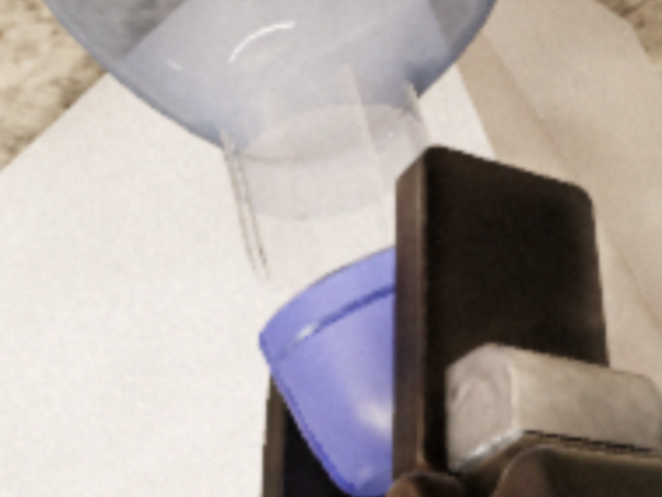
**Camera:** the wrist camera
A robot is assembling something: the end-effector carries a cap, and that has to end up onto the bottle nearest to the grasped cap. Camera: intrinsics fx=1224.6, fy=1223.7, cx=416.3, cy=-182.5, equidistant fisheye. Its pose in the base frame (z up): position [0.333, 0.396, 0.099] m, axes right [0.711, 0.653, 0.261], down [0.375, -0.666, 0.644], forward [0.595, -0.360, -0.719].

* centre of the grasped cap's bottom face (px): (381, 290)
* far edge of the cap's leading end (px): (388, 325)
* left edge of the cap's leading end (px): (256, 340)
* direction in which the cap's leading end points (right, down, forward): [-0.40, -0.70, 0.58]
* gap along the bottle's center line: 5.8 mm
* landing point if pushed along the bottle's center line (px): (369, 248)
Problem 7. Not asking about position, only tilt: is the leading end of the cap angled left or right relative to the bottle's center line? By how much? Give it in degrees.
8 degrees left
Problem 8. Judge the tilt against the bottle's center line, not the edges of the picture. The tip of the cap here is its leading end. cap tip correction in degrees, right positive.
8
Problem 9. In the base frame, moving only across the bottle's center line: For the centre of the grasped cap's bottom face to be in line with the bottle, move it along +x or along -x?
-x
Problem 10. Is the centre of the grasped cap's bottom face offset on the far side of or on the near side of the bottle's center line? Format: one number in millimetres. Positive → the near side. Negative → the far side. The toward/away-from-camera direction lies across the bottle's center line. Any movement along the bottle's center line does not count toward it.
-2.0
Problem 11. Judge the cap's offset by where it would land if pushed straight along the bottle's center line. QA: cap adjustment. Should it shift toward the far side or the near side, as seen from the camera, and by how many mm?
Near side, 2.0 mm
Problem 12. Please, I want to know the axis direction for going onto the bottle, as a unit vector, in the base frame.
[0.00, 0.00, -1.00]
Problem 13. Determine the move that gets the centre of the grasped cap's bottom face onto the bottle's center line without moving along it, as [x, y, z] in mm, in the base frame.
[-2.8, 0.0, 0.0]
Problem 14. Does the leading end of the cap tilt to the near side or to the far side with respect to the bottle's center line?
near side
